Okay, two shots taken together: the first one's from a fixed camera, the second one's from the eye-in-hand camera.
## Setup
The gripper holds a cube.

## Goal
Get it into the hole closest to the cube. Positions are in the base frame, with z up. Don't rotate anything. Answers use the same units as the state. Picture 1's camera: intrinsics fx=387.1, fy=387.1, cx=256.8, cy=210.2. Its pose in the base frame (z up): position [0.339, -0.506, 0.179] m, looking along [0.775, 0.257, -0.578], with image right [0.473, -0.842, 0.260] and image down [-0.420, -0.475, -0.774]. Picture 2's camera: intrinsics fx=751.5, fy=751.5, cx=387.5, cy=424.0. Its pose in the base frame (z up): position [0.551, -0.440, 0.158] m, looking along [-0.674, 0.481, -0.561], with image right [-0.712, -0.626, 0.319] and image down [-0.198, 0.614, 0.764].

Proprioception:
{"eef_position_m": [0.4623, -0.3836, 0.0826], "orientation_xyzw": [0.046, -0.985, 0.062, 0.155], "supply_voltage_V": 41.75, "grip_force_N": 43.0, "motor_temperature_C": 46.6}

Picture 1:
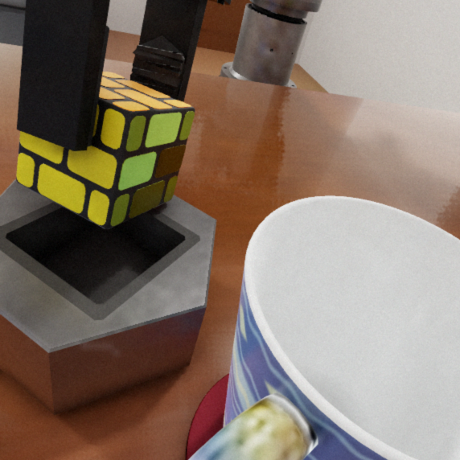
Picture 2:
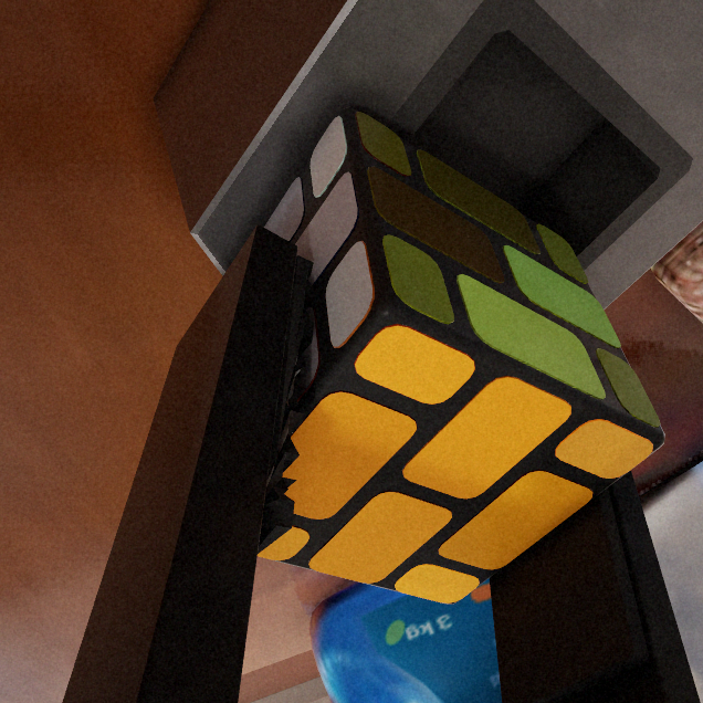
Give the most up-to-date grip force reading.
43.0 N

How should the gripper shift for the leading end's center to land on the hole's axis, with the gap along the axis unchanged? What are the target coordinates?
[0.4456, -0.4028, 0.0826]

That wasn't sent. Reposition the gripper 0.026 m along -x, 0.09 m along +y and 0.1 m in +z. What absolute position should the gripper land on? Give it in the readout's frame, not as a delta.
[0.4363, -0.2936, 0.1826]
